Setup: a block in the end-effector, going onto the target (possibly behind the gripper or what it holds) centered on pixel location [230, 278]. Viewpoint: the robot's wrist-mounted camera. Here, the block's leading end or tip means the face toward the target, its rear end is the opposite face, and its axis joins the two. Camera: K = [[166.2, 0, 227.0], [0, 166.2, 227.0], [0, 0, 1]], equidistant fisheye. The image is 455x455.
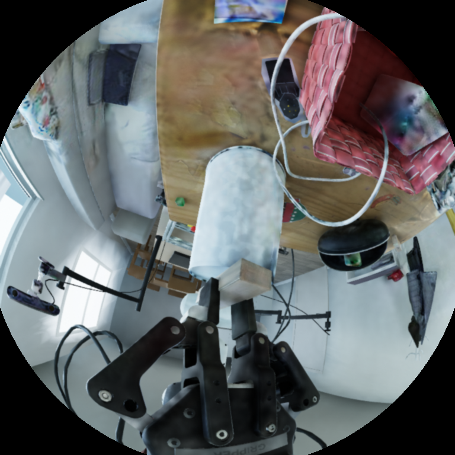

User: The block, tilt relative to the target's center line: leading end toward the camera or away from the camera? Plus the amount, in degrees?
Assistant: Away, 12°
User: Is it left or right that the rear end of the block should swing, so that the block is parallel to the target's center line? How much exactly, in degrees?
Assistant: Right, 1°
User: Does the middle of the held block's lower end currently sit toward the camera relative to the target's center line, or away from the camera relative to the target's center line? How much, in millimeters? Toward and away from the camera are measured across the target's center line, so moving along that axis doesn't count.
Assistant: Hard to tell from this view: somewhere between 32.0 mm toward and 15.0 mm toward. A closer look or another angle would help.
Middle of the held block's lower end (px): [229, 282]
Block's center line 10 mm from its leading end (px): [227, 293]
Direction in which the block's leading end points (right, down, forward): [0.16, -0.71, 0.68]
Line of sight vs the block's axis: 65°
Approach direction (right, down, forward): [0.15, -0.84, 0.51]
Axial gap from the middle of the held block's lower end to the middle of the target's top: 9.5 mm
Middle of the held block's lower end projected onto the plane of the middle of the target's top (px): [230, 271]
